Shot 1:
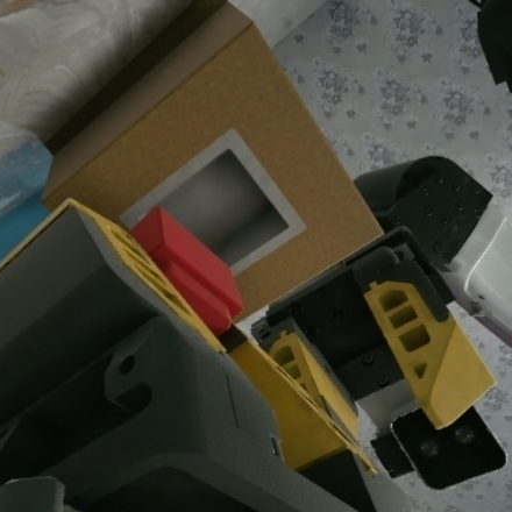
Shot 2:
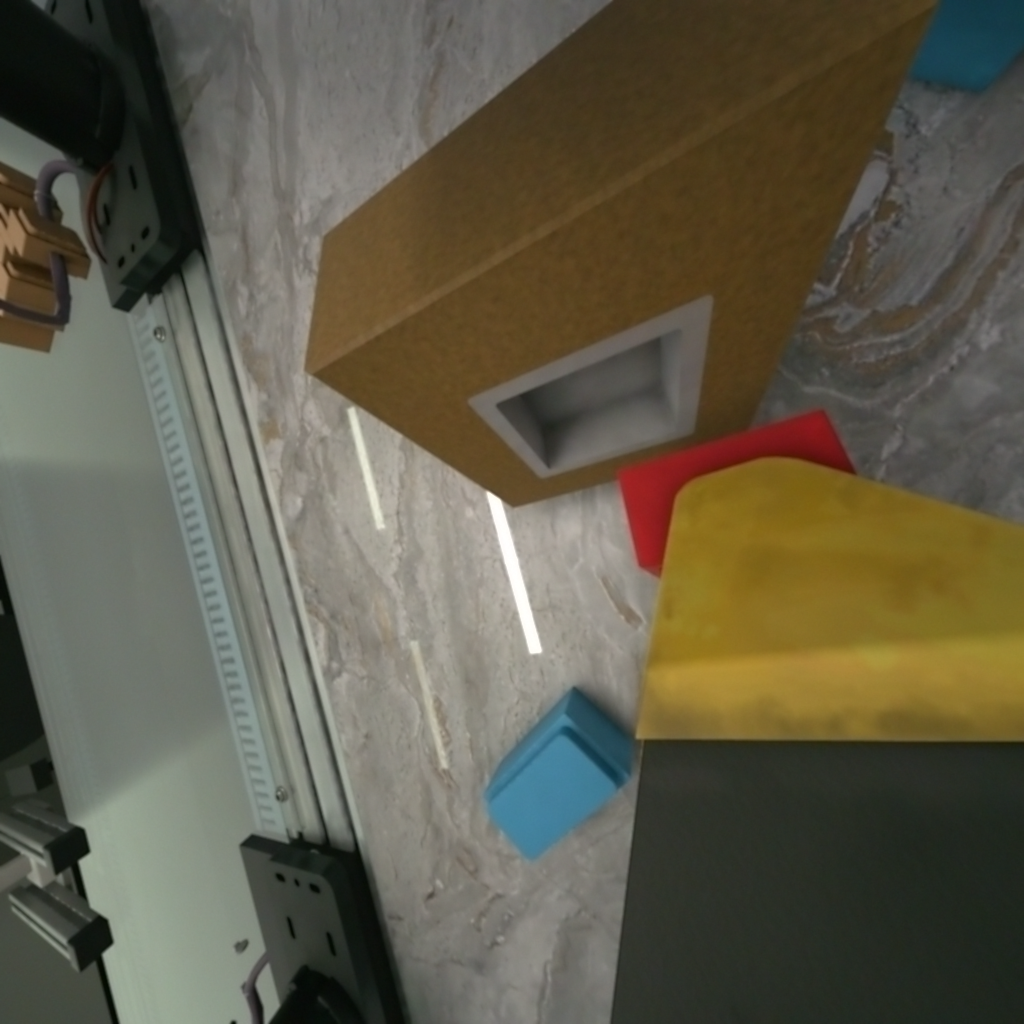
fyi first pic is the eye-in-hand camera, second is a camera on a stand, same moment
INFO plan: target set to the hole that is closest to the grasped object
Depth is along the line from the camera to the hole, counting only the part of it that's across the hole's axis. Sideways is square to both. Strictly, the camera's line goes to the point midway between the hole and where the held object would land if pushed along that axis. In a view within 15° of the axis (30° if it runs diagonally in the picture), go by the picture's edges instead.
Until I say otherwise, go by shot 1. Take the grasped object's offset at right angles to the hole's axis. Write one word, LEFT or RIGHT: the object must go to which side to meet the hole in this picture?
RIGHT
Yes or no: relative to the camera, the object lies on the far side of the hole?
Yes
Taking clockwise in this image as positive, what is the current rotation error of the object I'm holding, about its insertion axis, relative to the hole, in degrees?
-5.2°
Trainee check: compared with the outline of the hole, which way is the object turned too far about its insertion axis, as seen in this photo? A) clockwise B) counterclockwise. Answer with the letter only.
B
